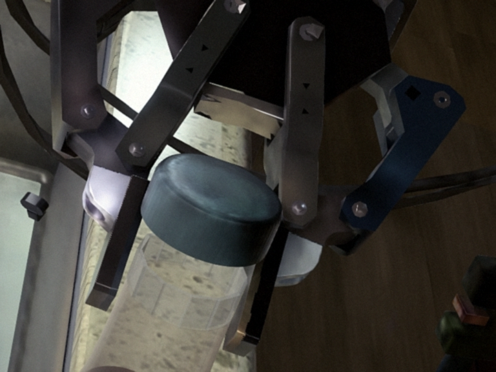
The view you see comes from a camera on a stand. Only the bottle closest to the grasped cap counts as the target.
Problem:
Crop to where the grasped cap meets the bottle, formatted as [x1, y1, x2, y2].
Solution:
[90, 110, 320, 340]
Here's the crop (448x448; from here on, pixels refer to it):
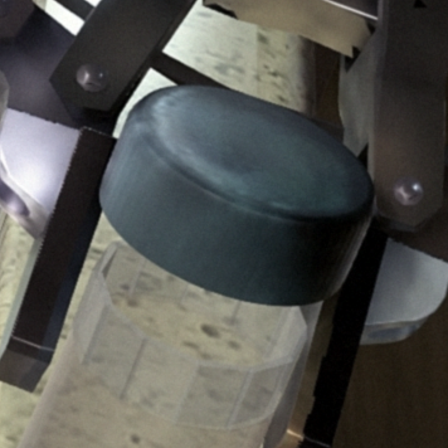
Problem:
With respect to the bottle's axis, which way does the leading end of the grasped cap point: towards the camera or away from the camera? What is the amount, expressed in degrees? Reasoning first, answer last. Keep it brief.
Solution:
Leading end at x=222, y=232
10 mm back along its center line: x=244, y=179
If it were straight, that would be at x=243, y=180
The difference has a component of 2.2 px away from the camera
At about 3.18 px/mm, that's 2.2 / 3.18 = 0.7 mm
Its top leans asin(0.7 / 10) = 4° that way, so its leading end points towards the camera
=> towards, 4°
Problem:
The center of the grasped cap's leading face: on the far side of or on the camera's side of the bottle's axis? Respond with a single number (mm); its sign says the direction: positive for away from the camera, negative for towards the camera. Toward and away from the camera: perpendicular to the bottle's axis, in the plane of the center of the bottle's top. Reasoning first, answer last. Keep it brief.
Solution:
Leading end at x=222, y=232, bottle at x=201, y=300
Gap along the axis ≈ 10.8 mm
Pushed straight on, it lands at x=199, y=288
Its miss has a component of 10.9 px away from the camera
Scale that way ≈ 3.33 px/mm
Offset = 10.9 / 3.33 = 3.3 mm
=> 3.3
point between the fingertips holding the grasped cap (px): x=153, y=424
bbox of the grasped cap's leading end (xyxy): [98, 161, 343, 308]
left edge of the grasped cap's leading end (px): x=99, y=183
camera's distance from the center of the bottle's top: 54.2 cm
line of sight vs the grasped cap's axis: 64°
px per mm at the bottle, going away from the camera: 3.4
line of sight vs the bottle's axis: 59°
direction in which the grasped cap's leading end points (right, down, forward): [-0.35, 0.84, 0.41]
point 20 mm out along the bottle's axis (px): x=243, y=197
